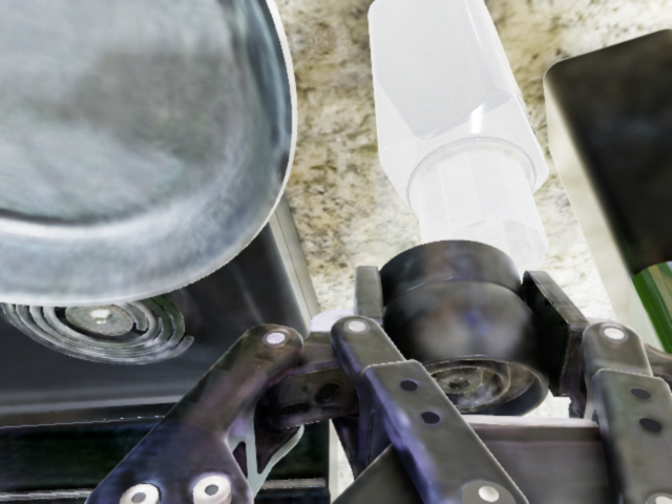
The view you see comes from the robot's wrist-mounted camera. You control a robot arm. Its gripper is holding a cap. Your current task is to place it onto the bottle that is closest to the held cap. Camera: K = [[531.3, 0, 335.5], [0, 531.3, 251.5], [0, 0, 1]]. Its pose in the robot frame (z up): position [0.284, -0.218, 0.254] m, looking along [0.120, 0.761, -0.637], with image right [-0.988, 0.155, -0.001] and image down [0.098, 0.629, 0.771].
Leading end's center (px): [444, 286]
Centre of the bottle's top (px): [485, 257]
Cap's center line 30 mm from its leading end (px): [456, 369]
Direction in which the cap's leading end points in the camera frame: [0.01, -0.76, 0.65]
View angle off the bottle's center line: 53°
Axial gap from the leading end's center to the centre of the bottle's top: 11.6 mm
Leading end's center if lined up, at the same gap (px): [491, 284]
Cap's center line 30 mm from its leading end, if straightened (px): [457, 370]
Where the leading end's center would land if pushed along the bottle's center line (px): [439, 259]
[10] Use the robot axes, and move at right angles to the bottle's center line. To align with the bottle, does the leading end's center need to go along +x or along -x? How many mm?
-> -x, 15.4 mm
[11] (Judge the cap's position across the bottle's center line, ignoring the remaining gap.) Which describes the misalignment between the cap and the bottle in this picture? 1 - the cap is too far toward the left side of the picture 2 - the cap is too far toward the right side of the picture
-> 1
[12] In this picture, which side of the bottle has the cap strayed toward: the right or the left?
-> It has strayed toward the left.
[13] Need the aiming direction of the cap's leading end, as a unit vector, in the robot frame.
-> [-0.01, 0.02, -1.00]
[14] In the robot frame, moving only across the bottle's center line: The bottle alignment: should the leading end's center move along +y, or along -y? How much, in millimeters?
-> +y, 1.4 mm
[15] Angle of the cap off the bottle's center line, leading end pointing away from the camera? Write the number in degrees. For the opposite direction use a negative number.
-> 1
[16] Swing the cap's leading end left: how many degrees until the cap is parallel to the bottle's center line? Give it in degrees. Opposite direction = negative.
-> 0
